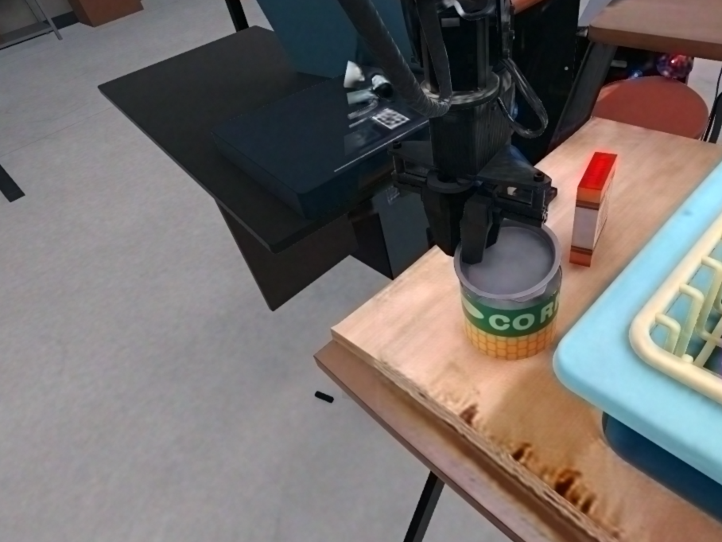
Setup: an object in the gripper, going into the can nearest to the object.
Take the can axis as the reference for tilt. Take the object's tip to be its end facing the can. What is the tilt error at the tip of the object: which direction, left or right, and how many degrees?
Right, 3.7°
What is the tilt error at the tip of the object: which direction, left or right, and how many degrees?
Right, 3.7°
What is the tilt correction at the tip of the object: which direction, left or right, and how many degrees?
Left, 3.7°
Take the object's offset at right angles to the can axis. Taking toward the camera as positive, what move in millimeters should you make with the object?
-2 mm
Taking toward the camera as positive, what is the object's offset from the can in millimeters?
2 mm
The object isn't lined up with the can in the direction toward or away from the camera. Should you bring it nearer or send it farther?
Farther
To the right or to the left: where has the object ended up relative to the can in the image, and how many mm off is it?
To the left, 2 mm
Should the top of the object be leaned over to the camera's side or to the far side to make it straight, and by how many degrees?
To the far side, 10.2 degrees.
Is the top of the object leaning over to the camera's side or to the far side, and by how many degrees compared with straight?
To the camera's side, 10.2 degrees.
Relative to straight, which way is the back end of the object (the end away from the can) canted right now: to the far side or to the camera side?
Camera side
